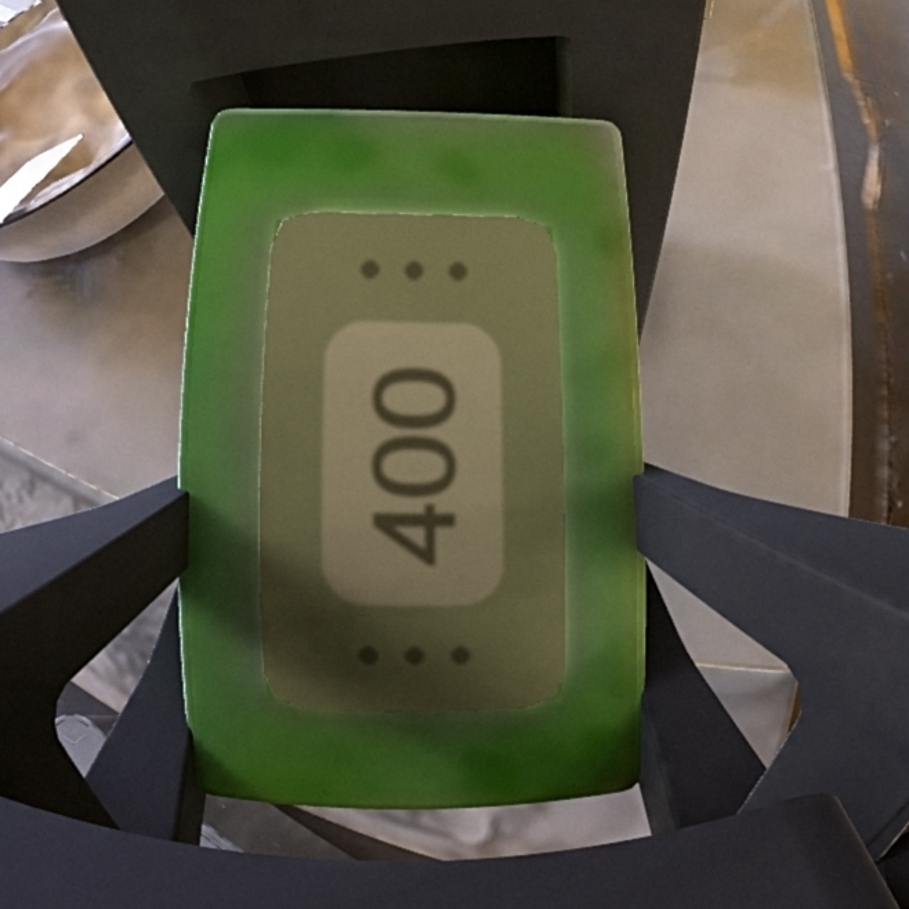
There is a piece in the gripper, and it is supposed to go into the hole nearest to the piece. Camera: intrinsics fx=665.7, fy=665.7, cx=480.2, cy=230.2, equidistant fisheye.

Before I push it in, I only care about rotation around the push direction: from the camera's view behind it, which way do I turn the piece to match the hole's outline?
Counterclockwise
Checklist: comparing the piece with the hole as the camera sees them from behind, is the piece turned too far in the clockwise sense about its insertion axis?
Yes
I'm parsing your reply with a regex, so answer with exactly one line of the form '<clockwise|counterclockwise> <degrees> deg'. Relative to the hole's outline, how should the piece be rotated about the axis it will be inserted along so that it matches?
counterclockwise 10.5 deg
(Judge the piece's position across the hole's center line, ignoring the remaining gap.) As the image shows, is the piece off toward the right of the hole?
Yes
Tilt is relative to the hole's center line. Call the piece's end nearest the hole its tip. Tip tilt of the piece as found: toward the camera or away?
As found, the tip is tilted 20.1° toward the camera.
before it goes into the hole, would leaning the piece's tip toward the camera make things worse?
yes
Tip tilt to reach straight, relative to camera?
20.1° away from the camera.
